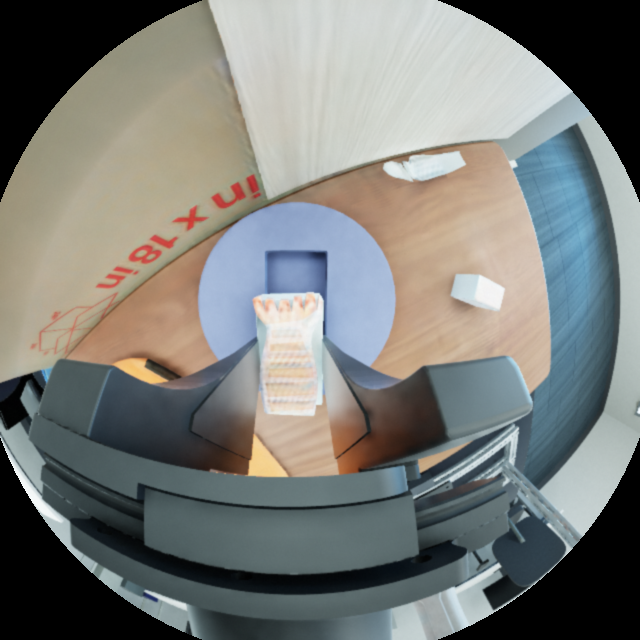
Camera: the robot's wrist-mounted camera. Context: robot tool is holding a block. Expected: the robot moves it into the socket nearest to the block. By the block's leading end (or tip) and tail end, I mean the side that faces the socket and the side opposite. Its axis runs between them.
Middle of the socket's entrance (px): (295, 305)
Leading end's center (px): (291, 344)
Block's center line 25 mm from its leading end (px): (290, 360)
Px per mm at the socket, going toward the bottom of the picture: 1.5
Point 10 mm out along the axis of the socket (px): (295, 307)
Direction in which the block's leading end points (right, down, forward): [-0.08, -0.25, 0.96]

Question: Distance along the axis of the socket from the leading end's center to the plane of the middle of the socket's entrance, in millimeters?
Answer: Unclear from nearly end-on: about 0 to 15 mm. A look from the side would help.
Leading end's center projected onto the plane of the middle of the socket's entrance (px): (292, 343)

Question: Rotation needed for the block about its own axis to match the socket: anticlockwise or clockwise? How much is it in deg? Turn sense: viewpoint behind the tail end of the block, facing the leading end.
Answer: Clockwise, 1°

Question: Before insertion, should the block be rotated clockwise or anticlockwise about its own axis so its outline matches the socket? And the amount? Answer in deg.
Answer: Clockwise, 1°

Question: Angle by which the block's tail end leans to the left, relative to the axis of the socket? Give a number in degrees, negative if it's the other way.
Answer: 0

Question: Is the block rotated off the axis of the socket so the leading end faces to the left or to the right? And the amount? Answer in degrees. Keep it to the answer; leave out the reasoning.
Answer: 0°

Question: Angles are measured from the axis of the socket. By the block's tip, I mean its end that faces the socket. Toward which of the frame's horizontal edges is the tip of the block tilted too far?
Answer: Toward the top edge

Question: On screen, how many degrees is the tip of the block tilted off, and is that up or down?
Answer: 4°, up

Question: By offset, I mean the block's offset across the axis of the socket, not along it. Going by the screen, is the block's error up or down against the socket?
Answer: The error is down on the screen.

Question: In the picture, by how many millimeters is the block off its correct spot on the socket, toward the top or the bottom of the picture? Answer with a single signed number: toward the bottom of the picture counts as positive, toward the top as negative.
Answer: +25 mm
